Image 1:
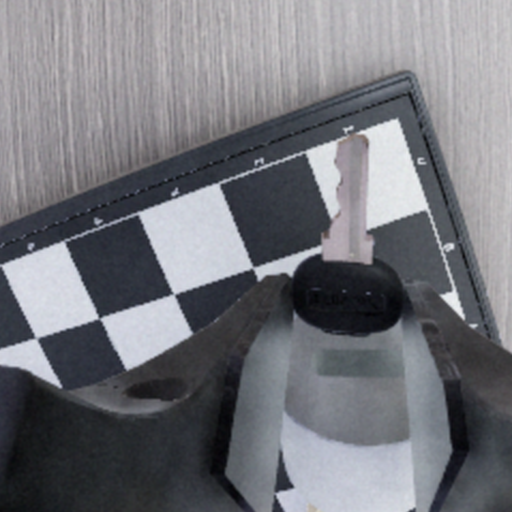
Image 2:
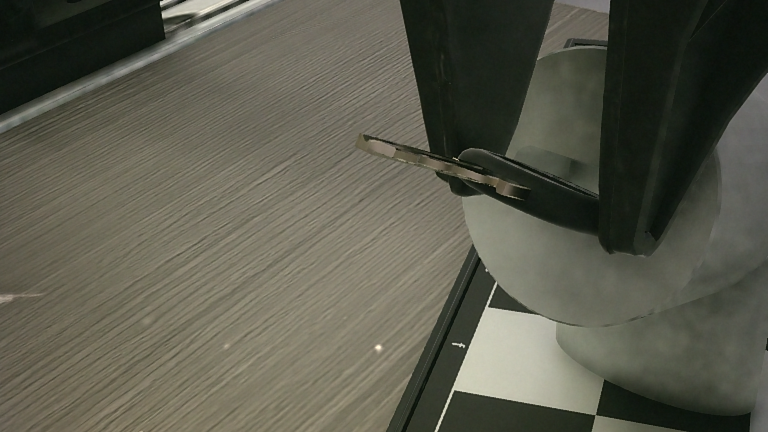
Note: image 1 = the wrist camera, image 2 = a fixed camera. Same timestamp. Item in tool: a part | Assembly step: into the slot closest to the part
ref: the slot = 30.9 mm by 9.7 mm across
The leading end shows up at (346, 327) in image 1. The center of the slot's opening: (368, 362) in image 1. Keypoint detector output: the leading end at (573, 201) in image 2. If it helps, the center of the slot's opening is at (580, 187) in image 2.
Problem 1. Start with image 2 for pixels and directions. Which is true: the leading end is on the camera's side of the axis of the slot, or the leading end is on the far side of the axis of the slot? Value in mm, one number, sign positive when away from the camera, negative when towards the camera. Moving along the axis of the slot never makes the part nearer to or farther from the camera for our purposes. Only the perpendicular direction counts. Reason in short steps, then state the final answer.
Image 2: leading end at (573, 201), slot at (580, 187)
Image 1: leading end at (346, 327), slot at (368, 362)
Let g be the gap along the axis, d the offset away from image 2's camera, and s the offset downward in image 2
s ≈ 2.5 mm
In image 2 it looks 1.4 mm out along the axis: 0.43 g + 0.9 d - 0.01 s = 1.4
In image 1 it looks 8.9 mm out along the axis: 0.61 g + 0.32 d + 0.72 s = 8.9
Solving: g = 14.4 mm, d = -5.3 mm
Final answer: -5.3
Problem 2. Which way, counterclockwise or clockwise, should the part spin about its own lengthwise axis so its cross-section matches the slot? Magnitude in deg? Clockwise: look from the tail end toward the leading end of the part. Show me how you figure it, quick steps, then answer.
Across its leading end, its midline runs from (566, 217) to (580, 186)
Matched to the slot, that would run from (568, 217) to (579, 185)
So it's rolled about 5° clockwise
Final answer: Counterclockwise, 5°
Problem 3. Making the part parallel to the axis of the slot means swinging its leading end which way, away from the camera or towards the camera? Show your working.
If it were straight, the part would be seen about 26° from end-on
It's seen about 24° from end-on
Its tail end leans 26 - 24 = 2° towards the camera, so its leading end points away from the camera
Final answer: Towards
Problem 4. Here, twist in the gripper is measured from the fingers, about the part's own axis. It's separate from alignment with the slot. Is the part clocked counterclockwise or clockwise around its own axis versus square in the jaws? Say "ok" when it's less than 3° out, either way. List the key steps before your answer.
Across its leading end, its midline runs from (566, 217) to (580, 186)
Square in the fingers, that would run from (568, 217) to (579, 185)
So it's rolled about 5° clockwise
Final answer: Clockwise
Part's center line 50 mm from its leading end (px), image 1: (348, 190)
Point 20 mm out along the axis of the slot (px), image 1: (369, 314)
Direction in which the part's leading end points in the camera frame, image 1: [-0.01, 0.71, 0.70]
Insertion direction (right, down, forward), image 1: [0.00, 0.81, 0.58]
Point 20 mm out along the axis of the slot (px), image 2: (531, 191)
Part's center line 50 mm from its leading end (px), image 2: (428, 162)
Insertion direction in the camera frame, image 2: [0.58, -0.06, 0.81]
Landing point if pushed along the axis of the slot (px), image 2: (607, 198)
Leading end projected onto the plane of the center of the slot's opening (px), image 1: (347, 361)
